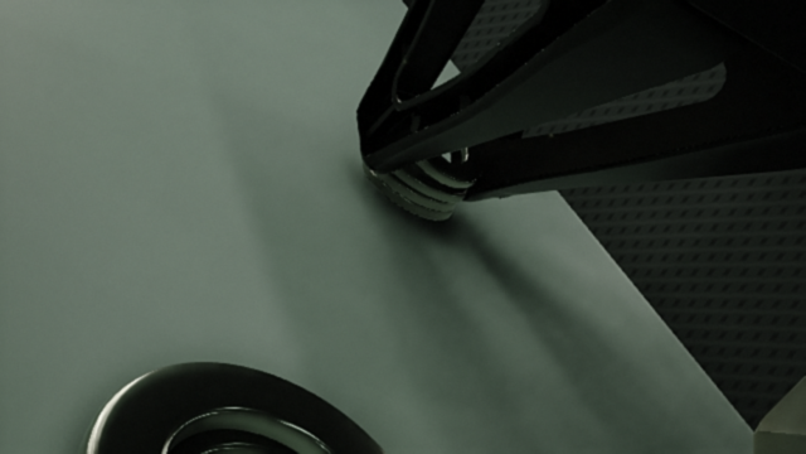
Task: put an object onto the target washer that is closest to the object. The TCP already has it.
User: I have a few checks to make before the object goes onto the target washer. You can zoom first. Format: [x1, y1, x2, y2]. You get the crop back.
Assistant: [320, 40, 530, 250]
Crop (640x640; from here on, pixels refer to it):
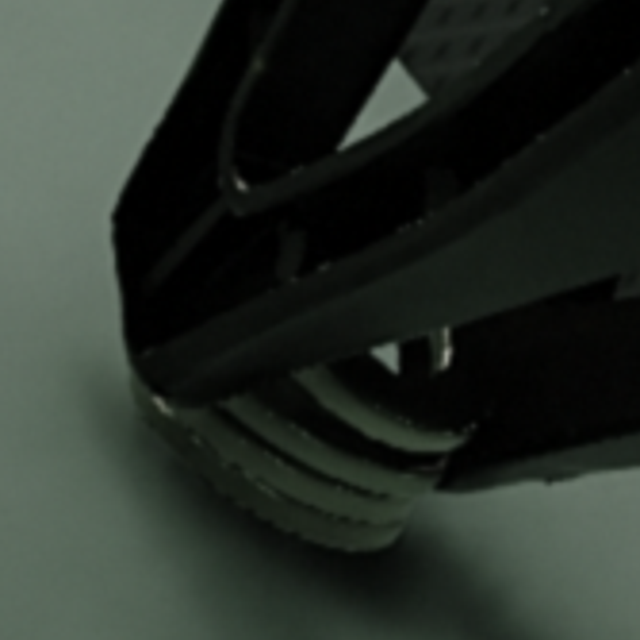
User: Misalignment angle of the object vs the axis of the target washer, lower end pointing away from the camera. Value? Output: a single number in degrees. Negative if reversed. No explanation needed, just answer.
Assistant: 15.6
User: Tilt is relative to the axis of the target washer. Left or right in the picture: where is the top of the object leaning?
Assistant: Right
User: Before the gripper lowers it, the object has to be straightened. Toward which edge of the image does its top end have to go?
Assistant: Left
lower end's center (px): (361, 317)
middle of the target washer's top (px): (318, 372)
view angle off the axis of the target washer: 70.7°
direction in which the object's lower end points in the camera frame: [-0.60, 0.51, 0.61]
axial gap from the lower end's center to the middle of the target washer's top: 0.47 cm
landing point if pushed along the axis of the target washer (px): (321, 378)
